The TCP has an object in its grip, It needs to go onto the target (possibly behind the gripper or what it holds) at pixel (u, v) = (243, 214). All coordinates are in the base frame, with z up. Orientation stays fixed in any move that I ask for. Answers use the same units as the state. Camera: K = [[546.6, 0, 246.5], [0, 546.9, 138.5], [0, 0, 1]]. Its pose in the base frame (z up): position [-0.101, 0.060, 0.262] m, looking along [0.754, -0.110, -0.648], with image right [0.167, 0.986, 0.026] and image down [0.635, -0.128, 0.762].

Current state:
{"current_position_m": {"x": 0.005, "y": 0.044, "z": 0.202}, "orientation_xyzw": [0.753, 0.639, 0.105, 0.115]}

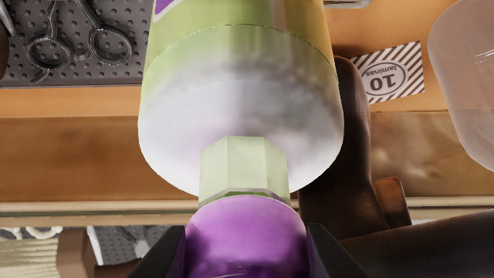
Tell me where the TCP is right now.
{"x": 0.005, "y": 0.044, "z": 0.202}
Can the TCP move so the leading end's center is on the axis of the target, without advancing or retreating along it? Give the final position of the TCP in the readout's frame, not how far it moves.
{"x": 0.003, "y": 0.044, "z": 0.202}
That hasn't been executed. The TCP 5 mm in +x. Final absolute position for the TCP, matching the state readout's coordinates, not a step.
{"x": 0.010, "y": 0.044, "z": 0.202}
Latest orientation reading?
[0.753, 0.639, 0.105, 0.115]
